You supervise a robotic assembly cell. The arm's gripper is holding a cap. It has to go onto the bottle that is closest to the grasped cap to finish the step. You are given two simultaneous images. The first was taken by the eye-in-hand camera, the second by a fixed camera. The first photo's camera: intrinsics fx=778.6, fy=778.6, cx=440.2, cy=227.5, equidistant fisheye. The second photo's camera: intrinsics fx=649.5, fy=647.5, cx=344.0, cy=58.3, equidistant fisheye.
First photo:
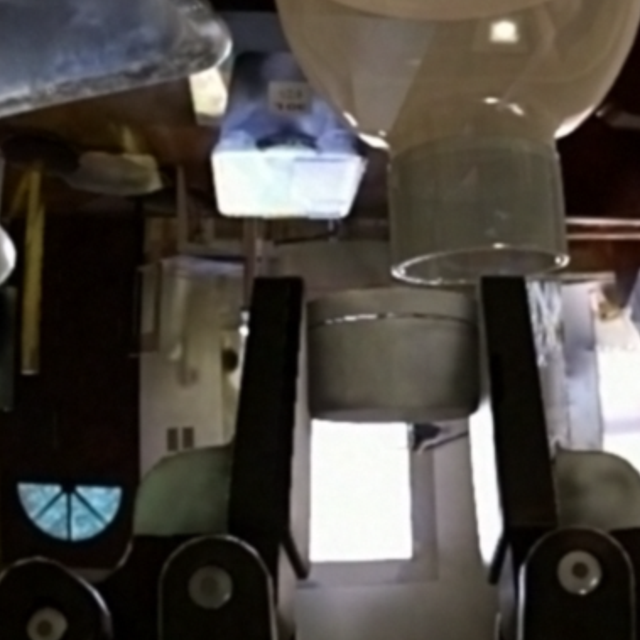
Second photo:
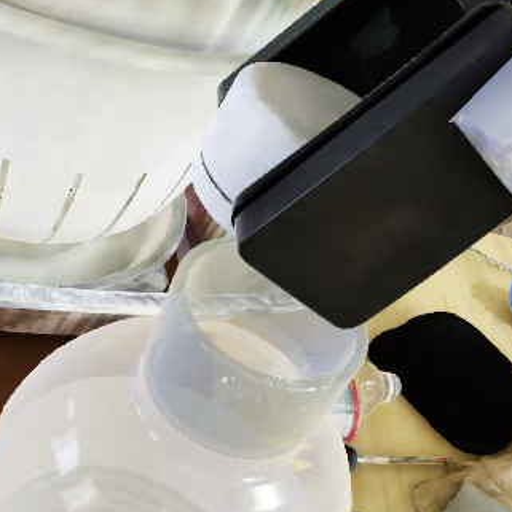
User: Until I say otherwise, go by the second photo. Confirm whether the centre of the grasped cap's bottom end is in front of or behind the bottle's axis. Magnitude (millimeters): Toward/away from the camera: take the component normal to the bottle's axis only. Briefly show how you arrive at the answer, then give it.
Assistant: The second photo: leading end at (278, 204), bottle at (275, 305)
The first photo: leading end at (390, 311), bottle at (480, 267)
Let g be the gap along the axis, d the offset away from the second photo's camera, and s the offset to the right in the second photo
s ≈ -5.6 mm
In the second photo it looks 12.2 mm out along the axis: 0.76 g + 0.64 d + 0.03 s = 12.2
In the first photo it looks 5.4 mm out along the axis: 0.98 g - 0.11 d - 0.17 s = 5.4
Solving: g = 5.9 mm, d = 12.3 mm
So: Behind, 12.3 mm
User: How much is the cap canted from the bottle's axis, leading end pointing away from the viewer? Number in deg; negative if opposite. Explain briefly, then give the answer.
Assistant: Leading end at (278, 204)
10 mm back along its center line: (313, 147)
If it were straight, that would be at (307, 145)
The difference has a component of 1.7 px away from the viewer
At about 3.43 px/mm, that's 1.7 / 3.43 = 0.5 mm
Its tail end leans asin(0.5 / 10) = 3° that way, so its leading end points toward the viewer
So: -3
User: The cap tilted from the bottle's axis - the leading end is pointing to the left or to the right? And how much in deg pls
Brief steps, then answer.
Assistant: Leading end at (278, 204)
10 mm back along its center line: (313, 147)
If it were straight, that would be at (307, 145)
The difference has a component of 5.9 px to the right
At about 7.79 px/mm, that's 5.9 / 7.79 = 0.8 mm
Its tail end leans asin(0.8 / 10) = 5° that way, so its leading end points to the left
So: Left, 5 degrees
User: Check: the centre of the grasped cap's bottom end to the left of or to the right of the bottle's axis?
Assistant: Left
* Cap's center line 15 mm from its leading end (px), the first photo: (392, 414)
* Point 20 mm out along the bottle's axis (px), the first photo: (488, 404)
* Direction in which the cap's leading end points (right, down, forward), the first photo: [-0.04, -0.94, 0.34]
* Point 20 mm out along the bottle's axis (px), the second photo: (343, 181)
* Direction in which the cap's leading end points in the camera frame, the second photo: [-0.49, 0.83, 0.26]
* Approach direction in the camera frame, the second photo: [-0.42, 0.86, 0.31]
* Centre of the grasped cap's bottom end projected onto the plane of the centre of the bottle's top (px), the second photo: (263, 236)
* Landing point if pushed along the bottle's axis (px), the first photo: (388, 270)
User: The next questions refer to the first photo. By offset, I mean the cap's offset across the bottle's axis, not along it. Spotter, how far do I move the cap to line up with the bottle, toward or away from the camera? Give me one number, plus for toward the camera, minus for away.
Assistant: -1.1 mm
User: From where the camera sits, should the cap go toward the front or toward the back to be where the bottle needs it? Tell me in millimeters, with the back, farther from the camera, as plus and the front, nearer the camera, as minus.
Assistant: +1.1 mm
